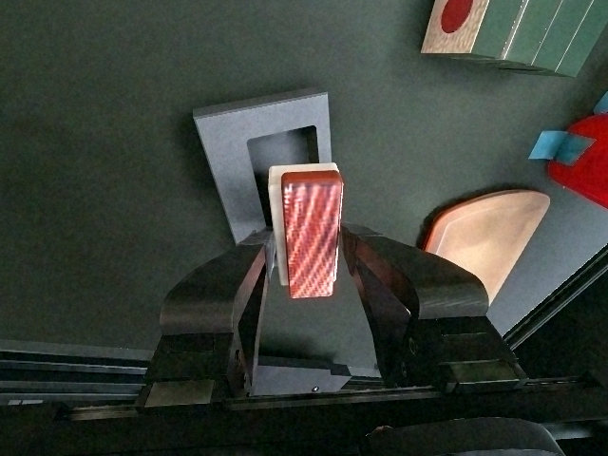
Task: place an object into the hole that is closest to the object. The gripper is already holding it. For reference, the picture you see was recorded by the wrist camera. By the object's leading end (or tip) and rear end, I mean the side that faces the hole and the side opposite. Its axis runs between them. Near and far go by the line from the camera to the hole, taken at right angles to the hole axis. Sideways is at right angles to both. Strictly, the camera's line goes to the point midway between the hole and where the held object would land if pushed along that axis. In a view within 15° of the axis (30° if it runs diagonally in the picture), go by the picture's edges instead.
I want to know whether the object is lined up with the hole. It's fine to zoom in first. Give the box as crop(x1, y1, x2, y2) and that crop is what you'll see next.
crop(100, 30, 360, 290)
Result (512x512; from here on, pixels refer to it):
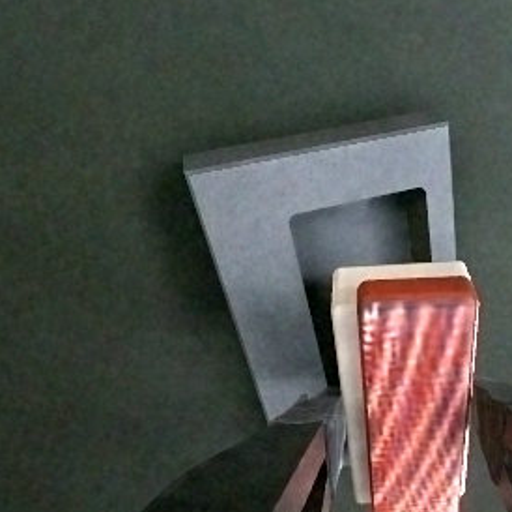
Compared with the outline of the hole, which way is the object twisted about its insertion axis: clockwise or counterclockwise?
It's twisted clockwise.
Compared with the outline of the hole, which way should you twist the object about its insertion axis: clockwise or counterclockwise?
Twist it counterclockwise.
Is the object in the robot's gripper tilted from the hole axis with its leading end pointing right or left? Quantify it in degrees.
right, 16 deg
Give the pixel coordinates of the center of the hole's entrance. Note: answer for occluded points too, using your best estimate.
(378, 325)
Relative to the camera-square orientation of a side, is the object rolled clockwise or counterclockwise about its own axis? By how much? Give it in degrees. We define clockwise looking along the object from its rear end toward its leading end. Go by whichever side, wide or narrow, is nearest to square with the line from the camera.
clockwise, 4 deg
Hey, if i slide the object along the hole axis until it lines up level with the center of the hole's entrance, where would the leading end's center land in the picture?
(393, 357)
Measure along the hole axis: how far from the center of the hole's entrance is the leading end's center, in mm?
8.4 mm
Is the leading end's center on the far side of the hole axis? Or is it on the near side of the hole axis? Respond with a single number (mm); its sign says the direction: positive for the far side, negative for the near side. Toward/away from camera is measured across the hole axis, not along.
+12.4
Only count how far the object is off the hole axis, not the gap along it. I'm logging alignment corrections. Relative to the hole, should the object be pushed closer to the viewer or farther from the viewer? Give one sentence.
It should be pushed closer to the viewer.
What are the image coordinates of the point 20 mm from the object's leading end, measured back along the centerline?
(408, 416)
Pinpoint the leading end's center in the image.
(402, 370)
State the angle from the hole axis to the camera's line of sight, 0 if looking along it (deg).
31 deg
